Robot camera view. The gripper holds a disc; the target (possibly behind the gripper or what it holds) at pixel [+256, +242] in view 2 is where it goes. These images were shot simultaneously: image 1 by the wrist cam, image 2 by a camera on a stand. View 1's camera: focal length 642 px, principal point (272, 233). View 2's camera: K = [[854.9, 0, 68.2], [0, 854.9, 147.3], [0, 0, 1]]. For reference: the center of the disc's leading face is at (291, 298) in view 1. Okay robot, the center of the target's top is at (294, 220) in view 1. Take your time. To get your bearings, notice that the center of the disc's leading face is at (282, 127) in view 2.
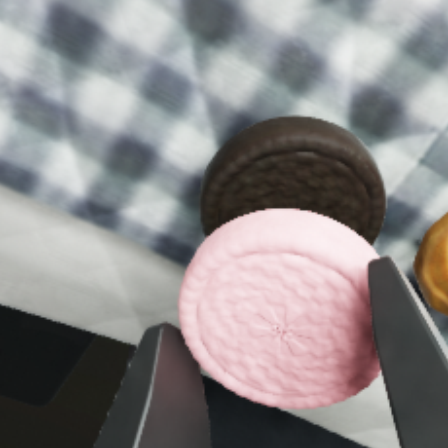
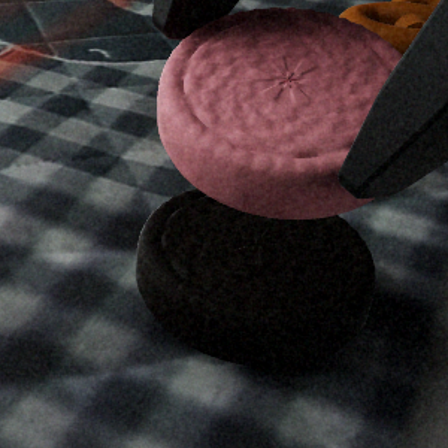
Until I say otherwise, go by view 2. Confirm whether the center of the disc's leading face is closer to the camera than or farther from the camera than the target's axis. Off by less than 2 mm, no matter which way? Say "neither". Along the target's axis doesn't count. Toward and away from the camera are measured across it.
Closer
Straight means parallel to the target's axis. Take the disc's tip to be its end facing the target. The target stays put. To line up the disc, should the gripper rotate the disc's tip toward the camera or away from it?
Rotate the tip 16° toward the camera.
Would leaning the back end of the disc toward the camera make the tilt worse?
Yes
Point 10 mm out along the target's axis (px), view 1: (299, 248)
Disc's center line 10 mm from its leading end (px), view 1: (282, 331)
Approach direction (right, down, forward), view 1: [-0.06, -0.60, 0.80]
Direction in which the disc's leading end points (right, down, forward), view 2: [0.07, 0.70, 0.71]
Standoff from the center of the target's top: 25.3 mm
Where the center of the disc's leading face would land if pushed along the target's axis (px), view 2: (260, 253)
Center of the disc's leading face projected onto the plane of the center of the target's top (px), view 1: (281, 220)
